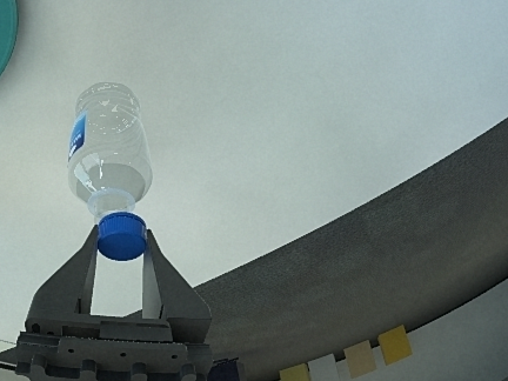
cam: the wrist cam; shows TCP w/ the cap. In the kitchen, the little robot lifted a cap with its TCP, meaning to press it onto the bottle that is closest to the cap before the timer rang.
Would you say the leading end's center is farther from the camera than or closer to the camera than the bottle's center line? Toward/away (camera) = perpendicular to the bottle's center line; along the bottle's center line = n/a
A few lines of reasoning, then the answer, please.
Leading end at [122, 228], bottle at [112, 220]
Gap along the axis ≈ 8.6 mm
Pushed straight on, it lands at [121, 217]
Its miss has a component of 2.5 px closer to the camera
Scale that way ≈ 0.96 px/mm
Offset = 2.5 / 0.96 = 2.6 mm
=> Closer

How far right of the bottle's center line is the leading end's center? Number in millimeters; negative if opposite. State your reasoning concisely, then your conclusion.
Leading end at [122, 228], bottle at [112, 220]
Gap along the axis ≈ 8.6 mm
Pushed straight on, it lands at [121, 217]
Its miss has a component of 9.1 px right
Scale that way ≈ 1.57 px/mm
Offset = 9.1 / 1.57 = 5.8 mm
=> 5.8

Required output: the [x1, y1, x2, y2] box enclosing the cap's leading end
[97, 211, 146, 243]

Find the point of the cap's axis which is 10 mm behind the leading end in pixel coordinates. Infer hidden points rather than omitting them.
[121, 240]

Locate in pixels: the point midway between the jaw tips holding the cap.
[123, 235]
